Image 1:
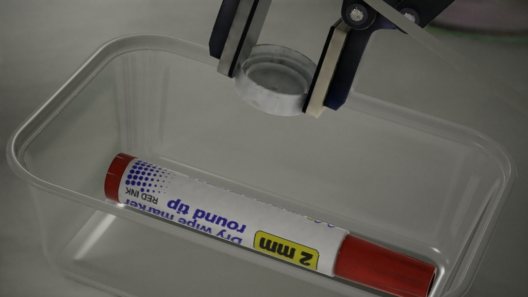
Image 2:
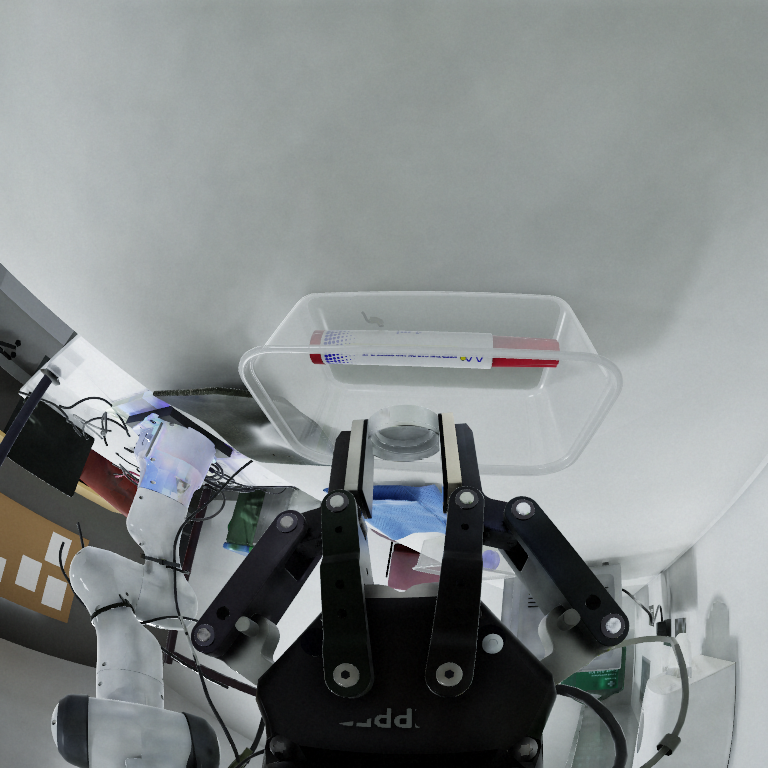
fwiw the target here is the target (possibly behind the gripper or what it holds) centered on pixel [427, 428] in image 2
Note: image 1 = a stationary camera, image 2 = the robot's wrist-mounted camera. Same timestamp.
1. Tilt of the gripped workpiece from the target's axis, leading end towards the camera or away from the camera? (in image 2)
away

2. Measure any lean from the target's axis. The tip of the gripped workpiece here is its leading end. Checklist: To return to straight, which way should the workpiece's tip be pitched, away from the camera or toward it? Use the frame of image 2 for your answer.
The tip should be pitched 2.0° toward the camera.

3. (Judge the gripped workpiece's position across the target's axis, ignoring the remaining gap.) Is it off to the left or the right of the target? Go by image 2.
left

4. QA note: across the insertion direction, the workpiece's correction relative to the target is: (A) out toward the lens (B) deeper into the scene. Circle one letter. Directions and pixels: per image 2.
B

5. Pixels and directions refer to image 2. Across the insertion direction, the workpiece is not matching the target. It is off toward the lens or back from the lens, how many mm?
Toward the lens, 22.2 mm.

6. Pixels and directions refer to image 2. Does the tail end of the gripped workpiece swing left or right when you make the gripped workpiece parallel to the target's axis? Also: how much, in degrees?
left, 7.4°

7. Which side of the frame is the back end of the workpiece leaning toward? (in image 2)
Right
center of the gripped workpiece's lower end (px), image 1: [273, 90]
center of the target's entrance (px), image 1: [267, 154]
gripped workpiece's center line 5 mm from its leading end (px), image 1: [277, 79]
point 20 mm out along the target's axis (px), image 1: [274, 109]
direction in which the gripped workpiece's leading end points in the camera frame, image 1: [-0.24, 0.77, 0.59]
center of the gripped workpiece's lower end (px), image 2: [404, 424]
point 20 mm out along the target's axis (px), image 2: [423, 465]
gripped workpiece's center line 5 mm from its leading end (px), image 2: [404, 435]
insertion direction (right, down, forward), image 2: [0.13, -0.81, 0.57]
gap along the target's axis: 12.0 mm
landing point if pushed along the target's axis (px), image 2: [406, 401]
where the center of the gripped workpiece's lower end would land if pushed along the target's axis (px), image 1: [270, 116]

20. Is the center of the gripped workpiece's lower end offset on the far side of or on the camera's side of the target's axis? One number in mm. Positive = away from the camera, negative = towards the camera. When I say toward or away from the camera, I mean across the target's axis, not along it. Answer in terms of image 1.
24.6

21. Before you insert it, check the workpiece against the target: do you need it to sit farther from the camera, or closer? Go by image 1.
Closer
